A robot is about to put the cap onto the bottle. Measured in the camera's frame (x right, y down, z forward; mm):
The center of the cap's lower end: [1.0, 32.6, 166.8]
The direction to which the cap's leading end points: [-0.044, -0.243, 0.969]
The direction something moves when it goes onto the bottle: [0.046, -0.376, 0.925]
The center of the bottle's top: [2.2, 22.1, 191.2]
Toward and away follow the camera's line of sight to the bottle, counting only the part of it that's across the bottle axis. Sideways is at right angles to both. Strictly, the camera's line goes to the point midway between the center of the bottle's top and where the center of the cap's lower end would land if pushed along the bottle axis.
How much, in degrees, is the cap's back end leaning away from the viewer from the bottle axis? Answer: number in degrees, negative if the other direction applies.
-8
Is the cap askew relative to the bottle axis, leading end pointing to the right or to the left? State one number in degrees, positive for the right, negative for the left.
-5
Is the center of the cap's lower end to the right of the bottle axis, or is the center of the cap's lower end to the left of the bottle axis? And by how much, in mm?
0 mm
